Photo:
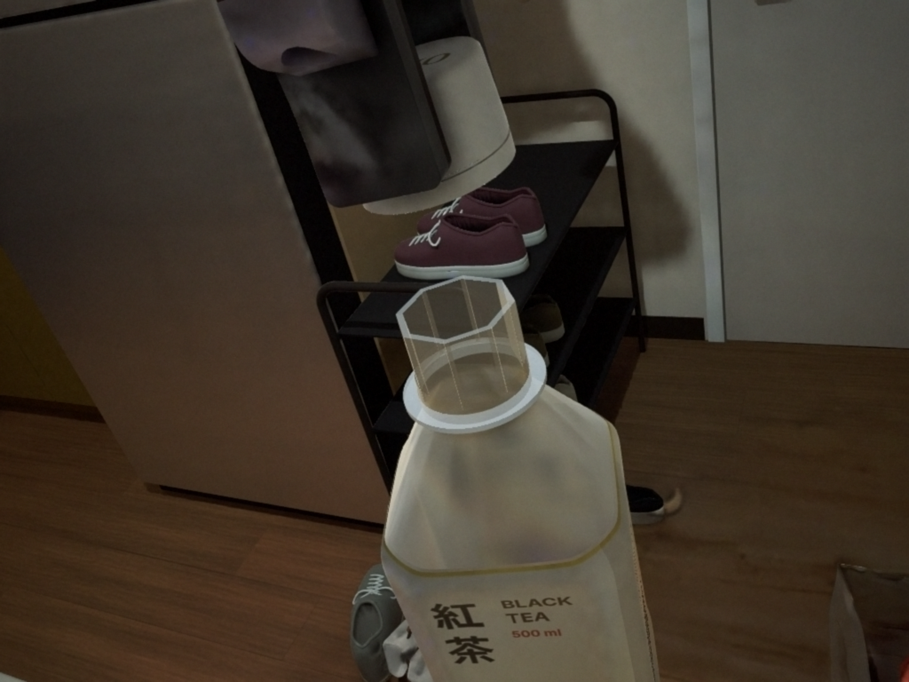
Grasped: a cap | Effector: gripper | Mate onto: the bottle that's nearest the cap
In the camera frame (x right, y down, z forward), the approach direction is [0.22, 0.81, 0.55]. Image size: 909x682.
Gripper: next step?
Tilt the cap's tail end 5° to the right and 2° nearer to the camera, pivoting on its bottom. Move the cap 3.6 mm to the left. Then slide it straight on.
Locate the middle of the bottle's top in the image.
[454, 307]
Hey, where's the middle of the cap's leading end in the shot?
[438, 175]
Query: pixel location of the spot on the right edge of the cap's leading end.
[515, 146]
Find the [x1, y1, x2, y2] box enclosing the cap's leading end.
[363, 138, 516, 216]
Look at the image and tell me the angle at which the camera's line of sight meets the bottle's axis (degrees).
59
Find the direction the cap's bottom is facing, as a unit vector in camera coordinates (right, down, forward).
[0.32, 0.80, 0.51]
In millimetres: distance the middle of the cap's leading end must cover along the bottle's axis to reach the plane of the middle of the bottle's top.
29.1 mm
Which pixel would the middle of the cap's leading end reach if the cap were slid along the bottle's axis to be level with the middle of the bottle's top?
[470, 302]
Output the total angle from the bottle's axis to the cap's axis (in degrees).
6
